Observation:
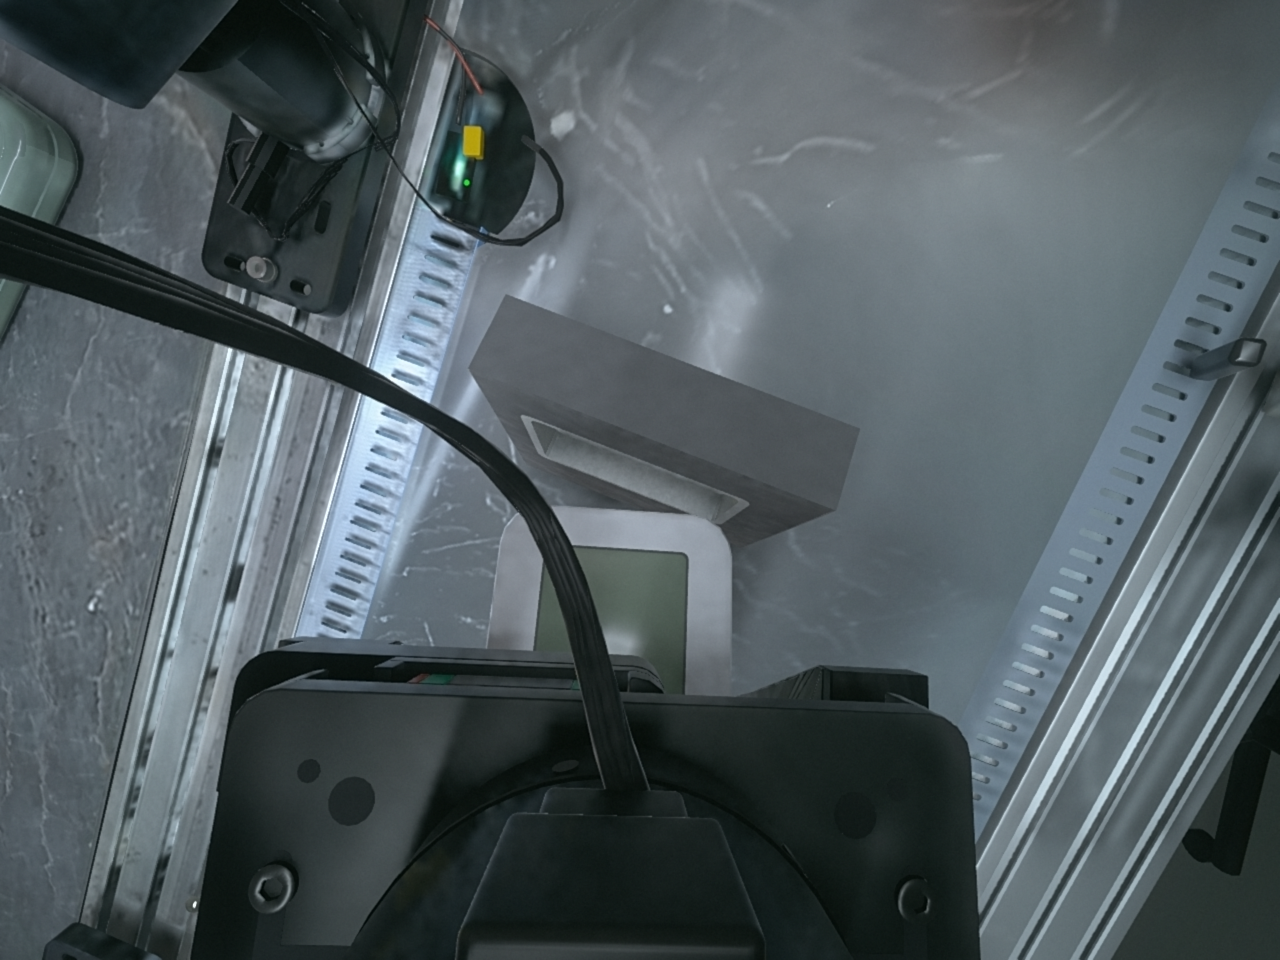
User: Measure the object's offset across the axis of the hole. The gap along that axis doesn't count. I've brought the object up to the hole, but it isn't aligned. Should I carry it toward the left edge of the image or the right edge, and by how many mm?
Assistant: The left edge, 2 mm

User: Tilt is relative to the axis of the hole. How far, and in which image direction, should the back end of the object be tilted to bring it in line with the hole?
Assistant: 17° to the left

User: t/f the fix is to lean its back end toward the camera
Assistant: false

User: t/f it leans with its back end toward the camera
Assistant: true

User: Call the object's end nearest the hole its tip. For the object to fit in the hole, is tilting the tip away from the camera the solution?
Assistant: No
